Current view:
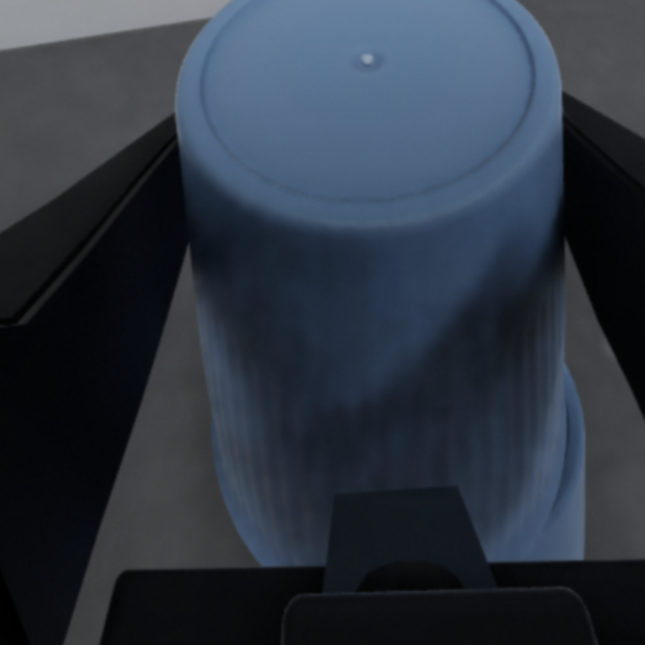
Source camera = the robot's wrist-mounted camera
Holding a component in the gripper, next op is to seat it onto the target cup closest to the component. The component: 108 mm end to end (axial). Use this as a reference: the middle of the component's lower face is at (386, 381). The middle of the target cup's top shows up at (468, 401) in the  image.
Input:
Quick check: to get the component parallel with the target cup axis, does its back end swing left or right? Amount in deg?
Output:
0.0 deg
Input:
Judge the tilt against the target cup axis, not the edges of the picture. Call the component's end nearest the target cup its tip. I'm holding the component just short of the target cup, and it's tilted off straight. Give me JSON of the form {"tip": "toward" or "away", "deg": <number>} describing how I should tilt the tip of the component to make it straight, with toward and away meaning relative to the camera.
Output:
{"tip": "toward", "deg": 2.4}
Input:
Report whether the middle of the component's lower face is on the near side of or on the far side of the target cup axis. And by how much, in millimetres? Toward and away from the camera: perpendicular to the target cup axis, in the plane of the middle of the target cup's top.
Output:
near side, 3 mm
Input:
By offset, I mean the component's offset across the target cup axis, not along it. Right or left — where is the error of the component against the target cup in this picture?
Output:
Left
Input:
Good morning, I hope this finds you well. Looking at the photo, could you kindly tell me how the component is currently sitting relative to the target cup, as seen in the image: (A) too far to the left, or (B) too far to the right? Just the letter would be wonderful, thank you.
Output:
A
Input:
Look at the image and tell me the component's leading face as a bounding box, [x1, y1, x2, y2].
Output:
[212, 224, 564, 627]
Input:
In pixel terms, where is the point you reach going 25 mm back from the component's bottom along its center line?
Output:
(383, 330)
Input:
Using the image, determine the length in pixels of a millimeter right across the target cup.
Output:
4.0
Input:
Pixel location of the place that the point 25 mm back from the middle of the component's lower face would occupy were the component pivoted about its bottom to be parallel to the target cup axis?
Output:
(384, 325)
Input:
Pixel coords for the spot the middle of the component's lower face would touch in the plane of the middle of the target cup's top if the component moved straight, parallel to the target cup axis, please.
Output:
(388, 405)
